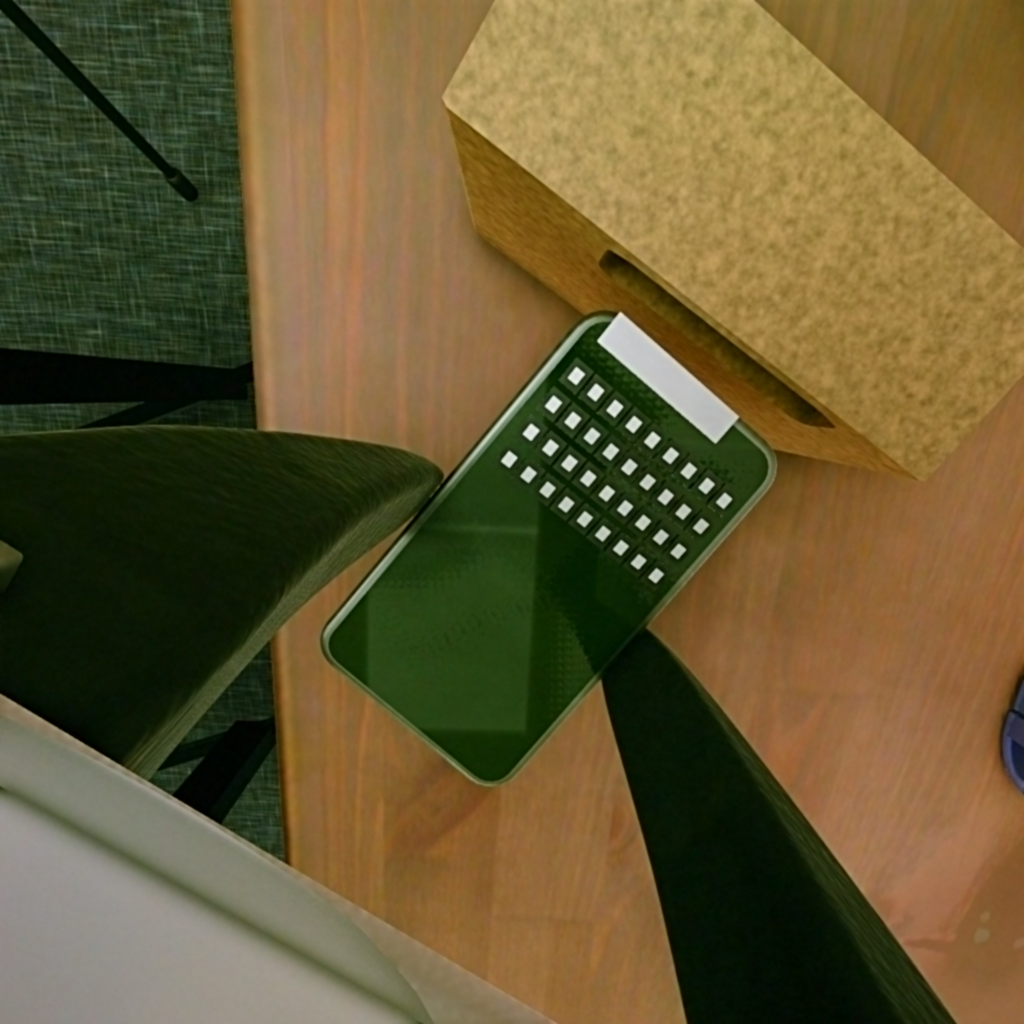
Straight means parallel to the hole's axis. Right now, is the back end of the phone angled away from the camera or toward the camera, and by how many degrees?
Toward the camera, 3 degrees

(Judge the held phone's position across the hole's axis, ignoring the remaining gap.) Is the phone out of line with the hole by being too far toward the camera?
No

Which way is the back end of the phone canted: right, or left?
It's canted left.

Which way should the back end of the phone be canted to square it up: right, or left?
It should be canted right.

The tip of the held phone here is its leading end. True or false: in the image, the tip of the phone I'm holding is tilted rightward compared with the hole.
True
